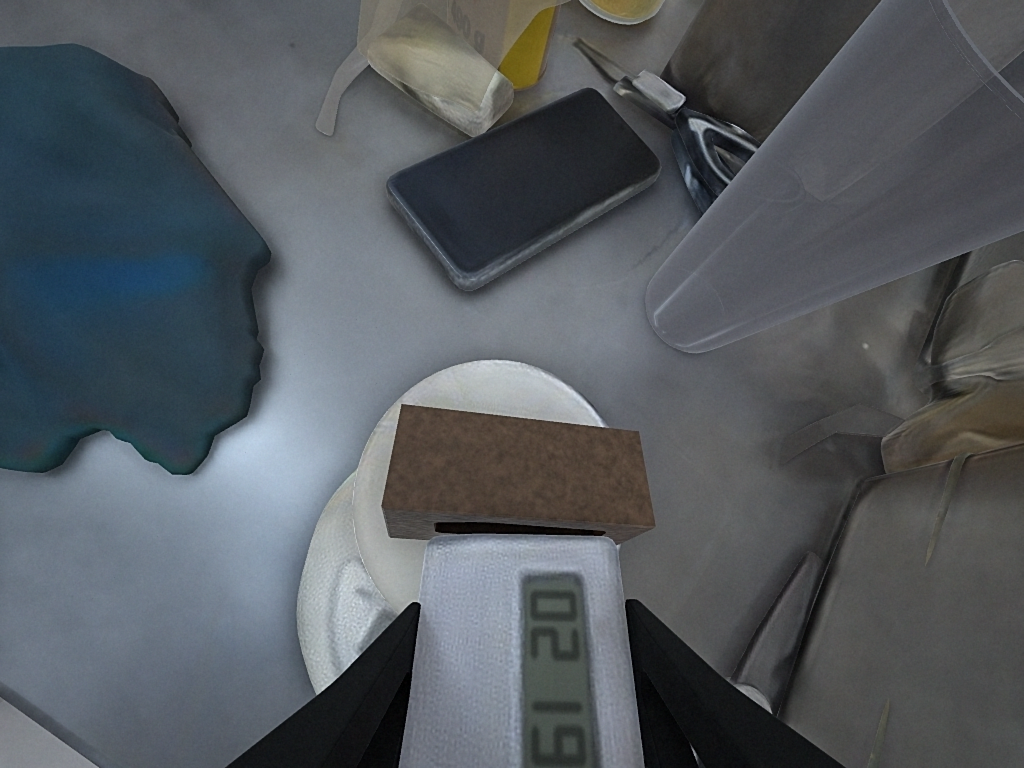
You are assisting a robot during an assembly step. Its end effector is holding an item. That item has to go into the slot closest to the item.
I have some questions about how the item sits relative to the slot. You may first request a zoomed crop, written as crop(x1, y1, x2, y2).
crop(240, 378, 630, 768)
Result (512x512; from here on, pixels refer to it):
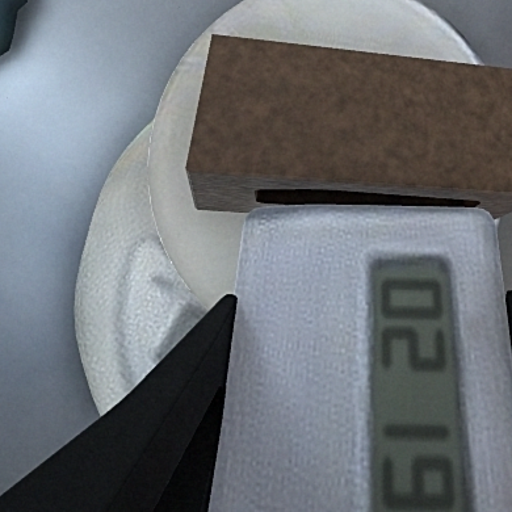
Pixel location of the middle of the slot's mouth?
[368, 201]
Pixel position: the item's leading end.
[370, 211]
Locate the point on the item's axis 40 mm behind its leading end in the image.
[369, 450]
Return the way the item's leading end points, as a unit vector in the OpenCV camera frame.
[0.02, -0.83, 0.55]
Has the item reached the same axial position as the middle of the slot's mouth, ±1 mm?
no
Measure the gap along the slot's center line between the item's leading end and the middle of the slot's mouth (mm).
4 mm
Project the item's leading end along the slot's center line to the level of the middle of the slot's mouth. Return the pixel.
[370, 190]
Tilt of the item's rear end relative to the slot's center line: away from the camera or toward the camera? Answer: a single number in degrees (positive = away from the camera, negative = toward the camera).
-0.4
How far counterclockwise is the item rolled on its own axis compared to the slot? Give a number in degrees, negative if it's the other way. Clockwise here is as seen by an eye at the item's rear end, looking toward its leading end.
12.2
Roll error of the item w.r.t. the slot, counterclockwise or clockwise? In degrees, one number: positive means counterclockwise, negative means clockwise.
12.2
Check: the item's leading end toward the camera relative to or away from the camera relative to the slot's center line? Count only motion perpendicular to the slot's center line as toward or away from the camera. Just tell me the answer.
toward
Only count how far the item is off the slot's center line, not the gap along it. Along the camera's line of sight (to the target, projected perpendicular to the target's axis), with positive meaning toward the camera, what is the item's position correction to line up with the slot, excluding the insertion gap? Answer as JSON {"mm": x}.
{"mm": -11}
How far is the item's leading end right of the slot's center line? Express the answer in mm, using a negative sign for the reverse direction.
0
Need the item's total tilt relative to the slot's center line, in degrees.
0.4°
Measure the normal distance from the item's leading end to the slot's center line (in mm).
11 mm
